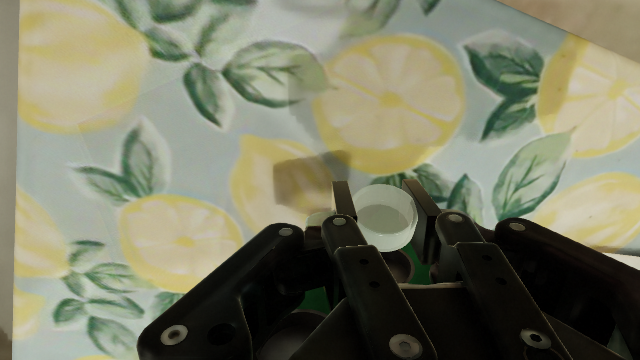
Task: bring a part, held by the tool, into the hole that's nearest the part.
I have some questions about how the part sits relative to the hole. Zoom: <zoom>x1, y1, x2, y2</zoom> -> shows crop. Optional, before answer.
<zoom>300, 190, 460, 350</zoom>
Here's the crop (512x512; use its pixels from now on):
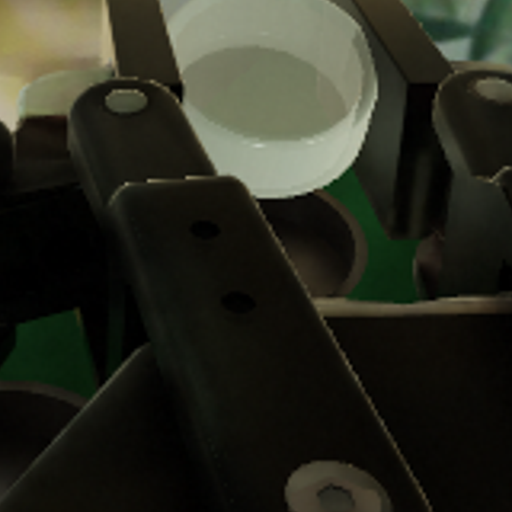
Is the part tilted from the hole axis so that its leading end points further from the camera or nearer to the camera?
further
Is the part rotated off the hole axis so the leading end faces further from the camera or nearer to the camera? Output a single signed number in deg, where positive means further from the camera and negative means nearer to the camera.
18
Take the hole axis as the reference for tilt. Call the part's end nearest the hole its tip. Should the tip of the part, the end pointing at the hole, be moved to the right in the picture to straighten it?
Yes
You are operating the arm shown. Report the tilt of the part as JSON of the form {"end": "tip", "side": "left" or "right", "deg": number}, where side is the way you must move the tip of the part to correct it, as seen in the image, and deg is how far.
{"end": "tip", "side": "right", "deg": 4}
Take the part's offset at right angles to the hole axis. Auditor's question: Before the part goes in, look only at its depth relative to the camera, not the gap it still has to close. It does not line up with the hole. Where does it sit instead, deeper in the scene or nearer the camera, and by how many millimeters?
Nearer the camera, 3 mm
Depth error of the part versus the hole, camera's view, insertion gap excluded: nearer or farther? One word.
nearer
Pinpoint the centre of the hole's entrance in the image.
(246, 237)
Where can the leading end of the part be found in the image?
(257, 113)
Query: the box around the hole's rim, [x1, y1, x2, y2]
[139, 173, 355, 312]
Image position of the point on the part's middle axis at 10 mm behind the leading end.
(266, 65)
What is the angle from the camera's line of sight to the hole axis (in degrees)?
51
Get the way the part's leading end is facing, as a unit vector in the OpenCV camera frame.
[0.00, 0.71, 0.70]
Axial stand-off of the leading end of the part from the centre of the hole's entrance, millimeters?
23 mm
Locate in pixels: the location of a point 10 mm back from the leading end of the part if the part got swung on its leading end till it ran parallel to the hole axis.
(261, 49)
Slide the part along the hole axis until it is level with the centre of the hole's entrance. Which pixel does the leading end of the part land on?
(249, 251)
